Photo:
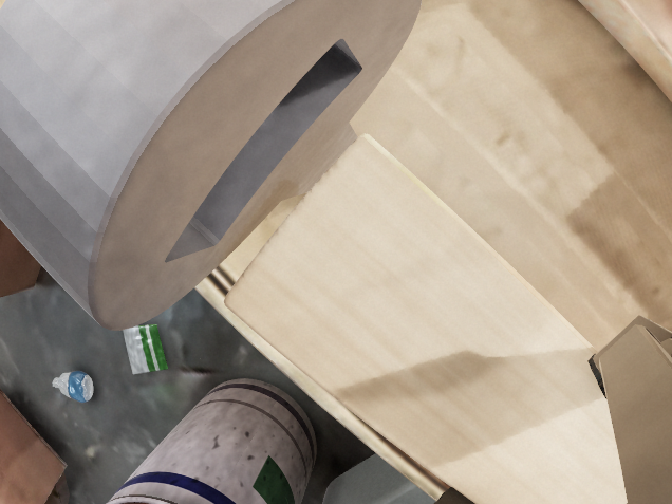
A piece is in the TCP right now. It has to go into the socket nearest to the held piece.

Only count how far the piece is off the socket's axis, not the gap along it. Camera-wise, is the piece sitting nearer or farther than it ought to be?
farther

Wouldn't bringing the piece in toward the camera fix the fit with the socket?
Yes

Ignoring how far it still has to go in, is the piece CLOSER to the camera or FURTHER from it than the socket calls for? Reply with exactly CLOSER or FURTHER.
FURTHER

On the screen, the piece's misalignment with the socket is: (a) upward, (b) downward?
(b) downward
